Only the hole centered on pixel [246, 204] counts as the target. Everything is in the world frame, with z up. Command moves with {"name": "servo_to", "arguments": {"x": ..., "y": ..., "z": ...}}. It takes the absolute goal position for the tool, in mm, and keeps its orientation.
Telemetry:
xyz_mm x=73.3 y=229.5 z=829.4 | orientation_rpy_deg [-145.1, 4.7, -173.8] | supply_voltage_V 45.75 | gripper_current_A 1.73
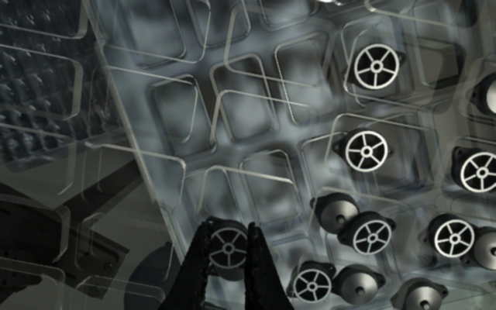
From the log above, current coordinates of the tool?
x=73.3 y=229.5 z=829.4
